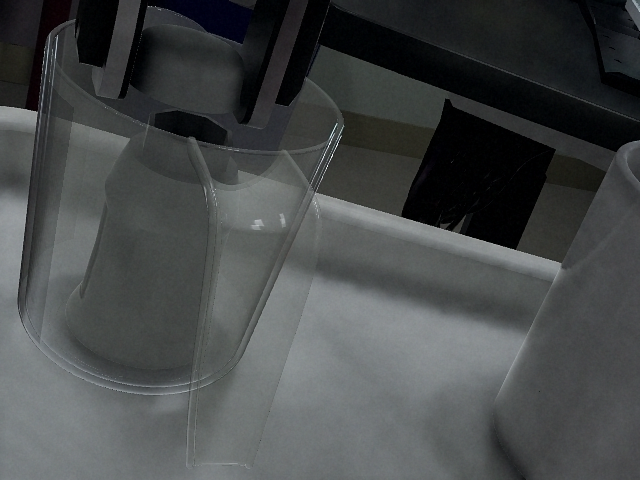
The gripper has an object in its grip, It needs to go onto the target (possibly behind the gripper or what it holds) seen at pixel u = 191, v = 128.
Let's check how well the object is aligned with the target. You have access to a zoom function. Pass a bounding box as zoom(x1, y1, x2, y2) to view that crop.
zoom(0, 0, 270, 270)
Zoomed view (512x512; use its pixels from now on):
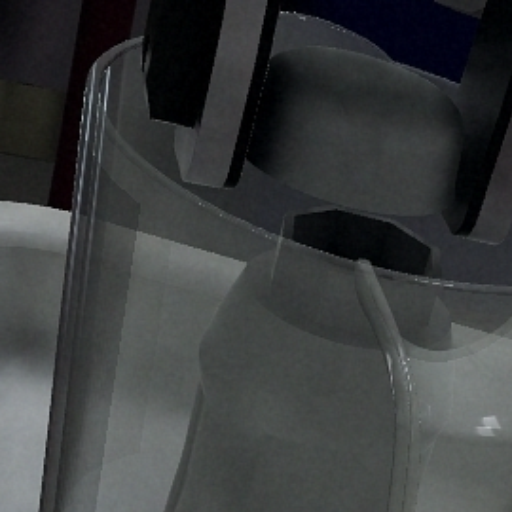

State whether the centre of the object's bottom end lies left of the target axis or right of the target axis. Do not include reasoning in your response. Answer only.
left

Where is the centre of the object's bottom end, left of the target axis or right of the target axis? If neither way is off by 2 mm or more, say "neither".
left

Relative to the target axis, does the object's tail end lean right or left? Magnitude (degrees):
right, 1.0°

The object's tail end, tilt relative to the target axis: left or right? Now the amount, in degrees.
right, 1.0°

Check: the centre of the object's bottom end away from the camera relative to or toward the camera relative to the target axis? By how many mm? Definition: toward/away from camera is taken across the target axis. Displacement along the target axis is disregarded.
toward, 9 mm

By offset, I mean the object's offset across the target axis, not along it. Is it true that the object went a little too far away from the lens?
No

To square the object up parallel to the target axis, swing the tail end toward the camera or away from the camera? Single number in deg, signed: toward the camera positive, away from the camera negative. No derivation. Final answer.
1.8

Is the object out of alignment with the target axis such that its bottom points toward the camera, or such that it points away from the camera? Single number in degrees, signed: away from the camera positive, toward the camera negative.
-1.8

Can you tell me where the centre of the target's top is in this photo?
(363, 244)

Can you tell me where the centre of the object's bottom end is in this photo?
(345, 164)

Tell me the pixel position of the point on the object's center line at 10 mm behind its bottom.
(364, 97)

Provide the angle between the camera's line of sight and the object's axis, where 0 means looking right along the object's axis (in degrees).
70.7°

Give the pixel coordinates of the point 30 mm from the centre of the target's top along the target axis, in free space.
(415, 50)

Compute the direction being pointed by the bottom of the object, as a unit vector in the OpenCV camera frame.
[-0.32, 0.85, 0.43]

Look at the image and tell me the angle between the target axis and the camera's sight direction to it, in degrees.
66.7°

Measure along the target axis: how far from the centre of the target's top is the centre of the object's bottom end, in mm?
14 mm

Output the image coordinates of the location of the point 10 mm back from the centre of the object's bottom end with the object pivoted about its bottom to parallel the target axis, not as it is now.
(362, 97)

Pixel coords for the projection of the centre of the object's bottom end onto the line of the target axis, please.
(387, 153)

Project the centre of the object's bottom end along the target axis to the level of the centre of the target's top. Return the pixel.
(320, 257)
